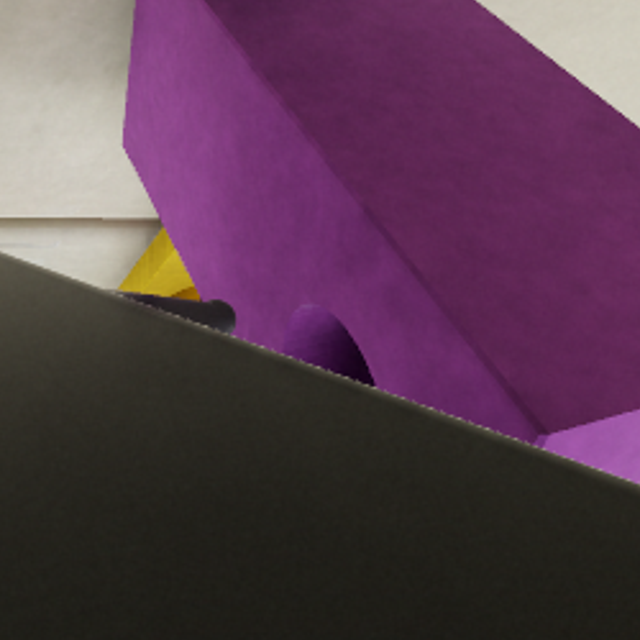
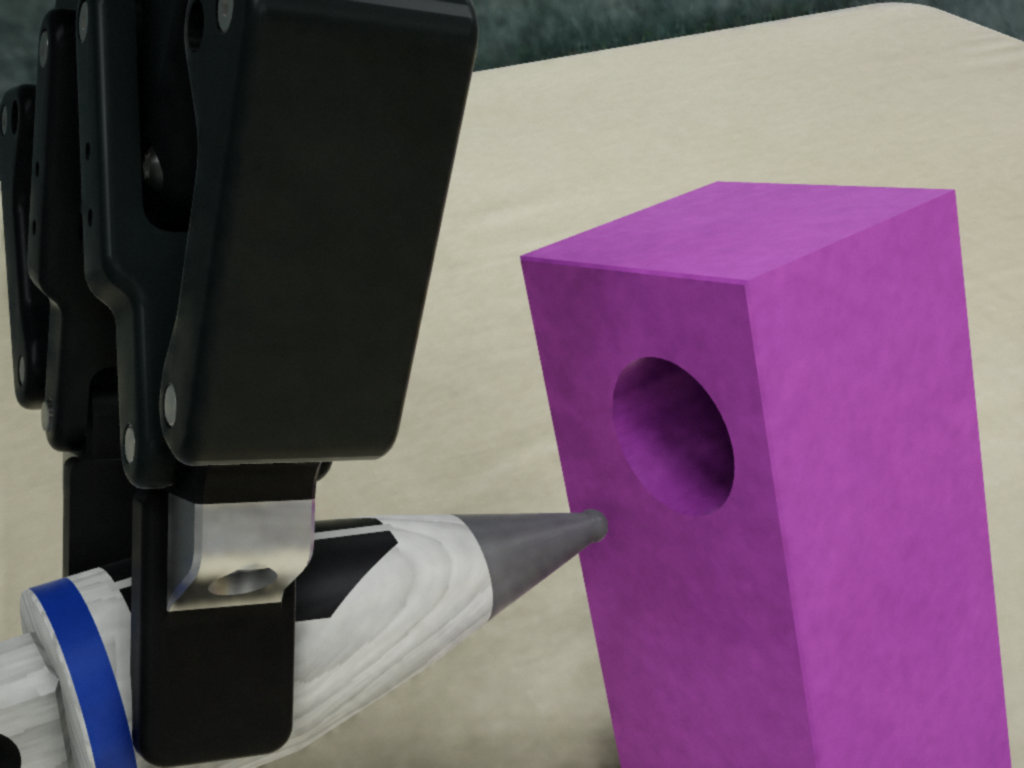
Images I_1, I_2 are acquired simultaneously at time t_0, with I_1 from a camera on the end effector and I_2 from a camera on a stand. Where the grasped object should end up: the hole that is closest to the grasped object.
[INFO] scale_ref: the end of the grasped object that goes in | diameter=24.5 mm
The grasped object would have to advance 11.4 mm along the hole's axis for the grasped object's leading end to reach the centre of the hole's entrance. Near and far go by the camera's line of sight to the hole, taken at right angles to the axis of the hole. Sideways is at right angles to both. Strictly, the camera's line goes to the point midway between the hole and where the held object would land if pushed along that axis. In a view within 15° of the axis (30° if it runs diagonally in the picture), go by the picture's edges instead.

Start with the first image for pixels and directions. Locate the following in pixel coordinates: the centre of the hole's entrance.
(329, 403)
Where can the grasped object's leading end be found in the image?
(233, 316)
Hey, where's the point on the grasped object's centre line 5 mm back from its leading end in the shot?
(205, 321)
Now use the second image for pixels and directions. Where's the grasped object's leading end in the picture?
(605, 521)
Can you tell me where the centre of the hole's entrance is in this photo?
(671, 437)
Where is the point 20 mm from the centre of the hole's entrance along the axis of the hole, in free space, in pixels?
(585, 480)
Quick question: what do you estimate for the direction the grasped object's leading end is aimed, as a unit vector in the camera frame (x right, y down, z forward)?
[0.85, -0.24, 0.47]
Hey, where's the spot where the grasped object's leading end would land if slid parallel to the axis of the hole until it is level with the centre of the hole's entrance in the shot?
(651, 496)
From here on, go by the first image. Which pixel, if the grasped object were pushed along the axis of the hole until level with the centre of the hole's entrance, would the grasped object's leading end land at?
(300, 302)
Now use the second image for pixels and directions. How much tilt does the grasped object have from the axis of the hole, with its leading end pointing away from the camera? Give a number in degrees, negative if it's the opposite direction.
-4
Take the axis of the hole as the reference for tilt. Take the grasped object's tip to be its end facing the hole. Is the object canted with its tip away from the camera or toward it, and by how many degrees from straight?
Tip toward the camera, 4°
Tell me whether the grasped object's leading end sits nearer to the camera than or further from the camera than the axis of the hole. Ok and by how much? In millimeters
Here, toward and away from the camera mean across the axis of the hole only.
further, 13.3 mm
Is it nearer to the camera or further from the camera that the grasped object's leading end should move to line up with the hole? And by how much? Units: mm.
nearer, 13.3 mm
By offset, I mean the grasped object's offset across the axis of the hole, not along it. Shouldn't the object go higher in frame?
Yes
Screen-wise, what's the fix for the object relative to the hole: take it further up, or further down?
Take it further up on the screen.
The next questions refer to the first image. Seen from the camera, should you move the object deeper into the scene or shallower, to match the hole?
Shallower
